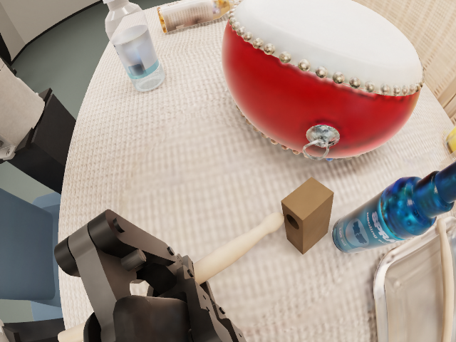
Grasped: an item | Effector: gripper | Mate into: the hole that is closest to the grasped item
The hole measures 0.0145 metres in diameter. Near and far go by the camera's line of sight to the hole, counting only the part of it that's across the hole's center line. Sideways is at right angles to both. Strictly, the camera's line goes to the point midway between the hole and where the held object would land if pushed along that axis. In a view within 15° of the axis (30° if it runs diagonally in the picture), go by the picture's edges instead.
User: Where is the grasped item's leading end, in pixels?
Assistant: (282, 215)
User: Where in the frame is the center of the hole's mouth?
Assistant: (292, 221)
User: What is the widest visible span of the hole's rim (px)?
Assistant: 19
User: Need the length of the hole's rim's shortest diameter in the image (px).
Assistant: 6
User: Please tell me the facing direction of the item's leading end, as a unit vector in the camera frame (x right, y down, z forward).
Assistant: [0.82, -0.53, 0.22]
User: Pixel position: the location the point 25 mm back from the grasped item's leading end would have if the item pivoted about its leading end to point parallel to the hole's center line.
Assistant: (256, 234)
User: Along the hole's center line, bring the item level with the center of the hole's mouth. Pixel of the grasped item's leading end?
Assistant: (284, 213)
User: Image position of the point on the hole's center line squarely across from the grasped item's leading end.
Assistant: (290, 223)
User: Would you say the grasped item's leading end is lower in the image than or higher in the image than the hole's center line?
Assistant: higher
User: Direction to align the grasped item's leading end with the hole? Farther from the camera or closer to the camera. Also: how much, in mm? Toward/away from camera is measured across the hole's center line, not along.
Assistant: Can't tell exactly from this view: somewhere between 4.0 mm closer and 6.0 mm farther. I'd look again from closer, or from another side.
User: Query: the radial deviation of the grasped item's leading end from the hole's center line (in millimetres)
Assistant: 9.3
